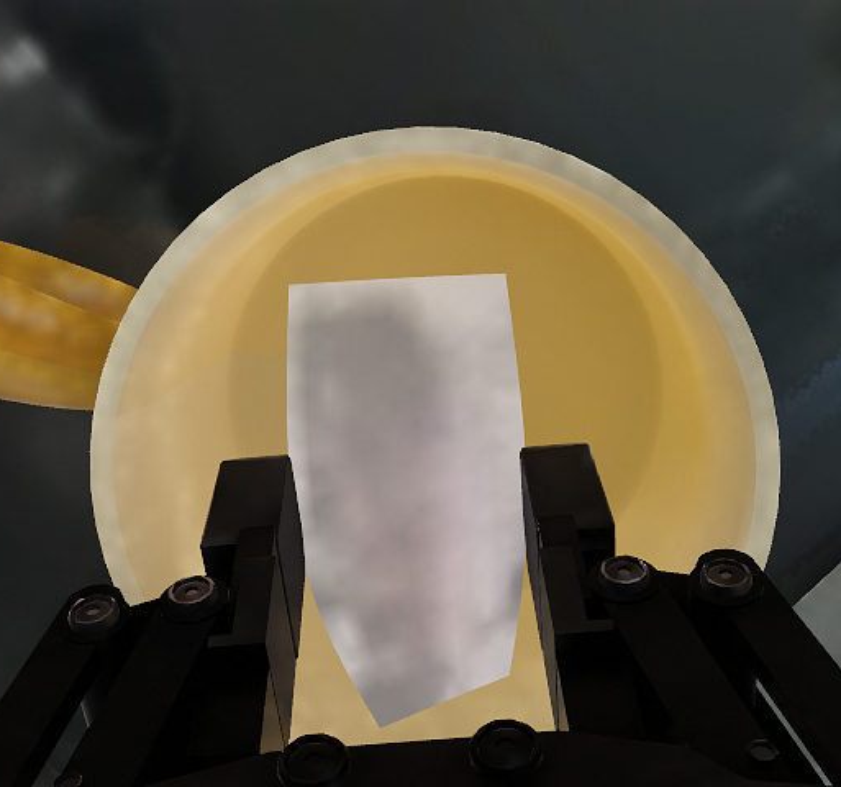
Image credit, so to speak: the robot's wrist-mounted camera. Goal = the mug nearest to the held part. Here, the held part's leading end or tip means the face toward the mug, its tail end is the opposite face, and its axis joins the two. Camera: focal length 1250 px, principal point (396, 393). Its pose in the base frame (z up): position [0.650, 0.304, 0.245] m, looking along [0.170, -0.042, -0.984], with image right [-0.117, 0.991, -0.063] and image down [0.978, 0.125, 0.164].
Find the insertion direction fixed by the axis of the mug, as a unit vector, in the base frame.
[0.00, 0.00, -1.00]

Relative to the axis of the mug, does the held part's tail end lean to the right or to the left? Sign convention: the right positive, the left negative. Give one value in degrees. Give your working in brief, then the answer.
Leading end at (408, 529)
10 mm back along its center line: (407, 529)
If it were straight, that would be at (404, 551)
The difference has a component of 3.3 px to the right
At about 8.34 px/mm, that's 3.3 / 8.34 = 0.4 mm
Its tail end leans asin(0.4 / 10) = 2° that way, so its leading end points to the left
Answer: +2

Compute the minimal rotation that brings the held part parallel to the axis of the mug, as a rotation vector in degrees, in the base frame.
[0, 16, 0]

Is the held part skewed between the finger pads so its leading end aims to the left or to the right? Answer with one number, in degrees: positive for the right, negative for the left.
0

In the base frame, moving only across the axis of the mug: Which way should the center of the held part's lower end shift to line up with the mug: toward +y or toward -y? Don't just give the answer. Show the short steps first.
Move to the right ≈ 2.2 mm, along [-0.12, 0.99, 0.00]
Move toward the bottom of the picture ≈ -4.4 mm, along [0.99, 0.12, 0.00]
y: 2.2 × 0.99 + -4.4 × 0.12 = 1.6 mm
Answer: +y

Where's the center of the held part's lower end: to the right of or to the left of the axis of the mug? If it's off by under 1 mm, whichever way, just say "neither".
Left

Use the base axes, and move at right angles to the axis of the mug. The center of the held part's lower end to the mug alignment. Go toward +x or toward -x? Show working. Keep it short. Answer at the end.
Move to the right ≈ 2.2 mm, along [-0.12, 0.99, 0.00]
Move toward the bottom of the picture ≈ -4.4 mm, along [0.99, 0.12, 0.00]
x: 2.2 × -0.12 + -4.4 × 0.99 = -4.6 mm
Answer: -x

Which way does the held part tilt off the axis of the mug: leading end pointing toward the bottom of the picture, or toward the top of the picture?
Down

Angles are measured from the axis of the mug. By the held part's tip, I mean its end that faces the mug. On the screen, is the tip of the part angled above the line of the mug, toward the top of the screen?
No

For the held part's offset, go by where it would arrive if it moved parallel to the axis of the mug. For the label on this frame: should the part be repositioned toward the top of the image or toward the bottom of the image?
Top

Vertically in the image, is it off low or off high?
Low

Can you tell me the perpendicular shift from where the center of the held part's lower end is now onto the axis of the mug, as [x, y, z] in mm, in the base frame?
[-4.7, 1.7, 0.0]

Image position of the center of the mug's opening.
(428, 480)

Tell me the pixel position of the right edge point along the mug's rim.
(761, 485)

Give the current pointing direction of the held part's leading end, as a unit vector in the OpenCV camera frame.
[0.02, 0.10, 0.99]

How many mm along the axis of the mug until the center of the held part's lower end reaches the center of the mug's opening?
Unclear from nearly end-on: about 0 to 13 mm. A look from the side would help.

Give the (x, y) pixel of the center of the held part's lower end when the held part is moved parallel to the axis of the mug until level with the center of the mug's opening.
(412, 512)

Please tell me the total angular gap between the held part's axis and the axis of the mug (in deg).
16
